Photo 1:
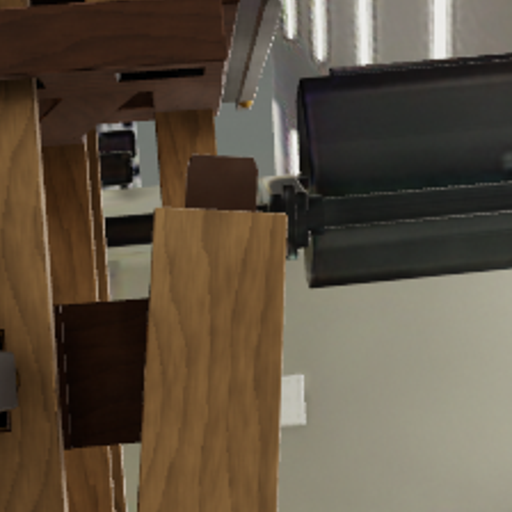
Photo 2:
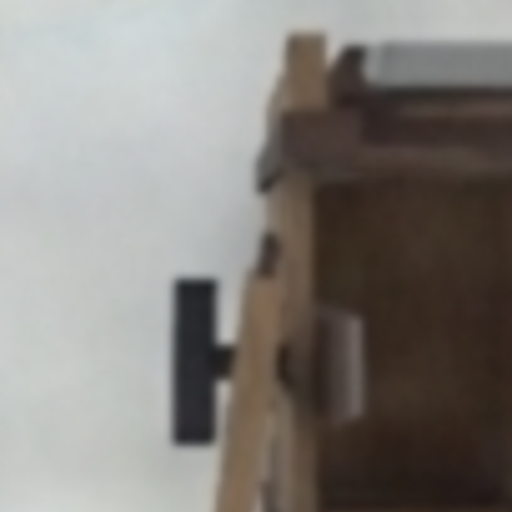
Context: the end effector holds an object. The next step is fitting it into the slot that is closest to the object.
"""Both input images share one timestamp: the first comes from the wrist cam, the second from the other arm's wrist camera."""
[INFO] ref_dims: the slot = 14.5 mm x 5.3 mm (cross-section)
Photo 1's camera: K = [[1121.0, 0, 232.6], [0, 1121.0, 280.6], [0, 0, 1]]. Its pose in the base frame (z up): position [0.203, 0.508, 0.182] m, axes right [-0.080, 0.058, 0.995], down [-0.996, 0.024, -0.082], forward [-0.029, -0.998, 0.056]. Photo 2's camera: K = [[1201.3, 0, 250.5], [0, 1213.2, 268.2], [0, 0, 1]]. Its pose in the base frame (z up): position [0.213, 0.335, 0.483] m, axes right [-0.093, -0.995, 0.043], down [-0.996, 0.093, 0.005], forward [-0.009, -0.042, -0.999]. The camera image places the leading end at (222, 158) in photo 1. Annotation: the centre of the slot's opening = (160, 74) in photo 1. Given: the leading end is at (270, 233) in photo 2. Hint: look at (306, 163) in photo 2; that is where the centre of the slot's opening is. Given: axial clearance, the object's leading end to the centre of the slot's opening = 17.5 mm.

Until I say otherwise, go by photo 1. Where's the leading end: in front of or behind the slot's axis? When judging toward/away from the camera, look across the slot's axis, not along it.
In front
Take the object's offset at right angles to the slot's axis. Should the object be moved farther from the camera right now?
Yes
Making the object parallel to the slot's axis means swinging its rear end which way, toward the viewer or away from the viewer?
Away
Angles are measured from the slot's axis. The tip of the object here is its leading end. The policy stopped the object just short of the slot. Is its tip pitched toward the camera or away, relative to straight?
Its tip is pitched away from the camera.
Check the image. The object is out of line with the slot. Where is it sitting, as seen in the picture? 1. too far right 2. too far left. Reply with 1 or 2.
1
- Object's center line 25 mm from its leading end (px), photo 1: (216, 302)
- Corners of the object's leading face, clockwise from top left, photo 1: (189, 152), (256, 156), (255, 163), (189, 160)
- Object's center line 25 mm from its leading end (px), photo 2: (257, 334)
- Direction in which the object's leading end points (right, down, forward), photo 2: [0.13, -0.98, -0.13]
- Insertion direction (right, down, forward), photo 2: [-0.01, -1.00, -0.01]
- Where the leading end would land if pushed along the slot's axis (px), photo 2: (269, 160)
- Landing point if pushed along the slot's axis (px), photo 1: (214, 57)
